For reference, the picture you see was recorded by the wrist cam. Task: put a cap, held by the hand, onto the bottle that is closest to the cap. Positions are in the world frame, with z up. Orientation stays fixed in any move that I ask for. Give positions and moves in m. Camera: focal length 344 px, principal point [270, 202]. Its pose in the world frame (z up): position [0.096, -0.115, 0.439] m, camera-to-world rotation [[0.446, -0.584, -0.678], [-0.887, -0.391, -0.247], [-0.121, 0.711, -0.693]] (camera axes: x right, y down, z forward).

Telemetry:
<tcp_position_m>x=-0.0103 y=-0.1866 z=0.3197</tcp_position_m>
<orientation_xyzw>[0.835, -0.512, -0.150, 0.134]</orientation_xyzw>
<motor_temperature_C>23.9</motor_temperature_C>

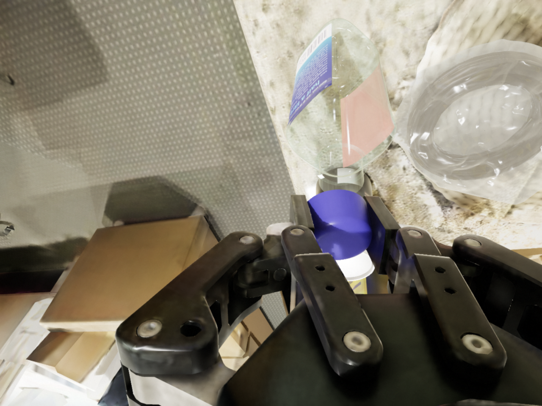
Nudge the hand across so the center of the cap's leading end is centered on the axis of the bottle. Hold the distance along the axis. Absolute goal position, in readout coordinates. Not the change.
x=-0.0165 y=-0.1958 z=0.3197
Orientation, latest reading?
[0.835, -0.512, -0.150, 0.134]
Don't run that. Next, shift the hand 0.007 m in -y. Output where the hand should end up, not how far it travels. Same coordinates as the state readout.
x=-0.0103 y=-0.1936 z=0.3197
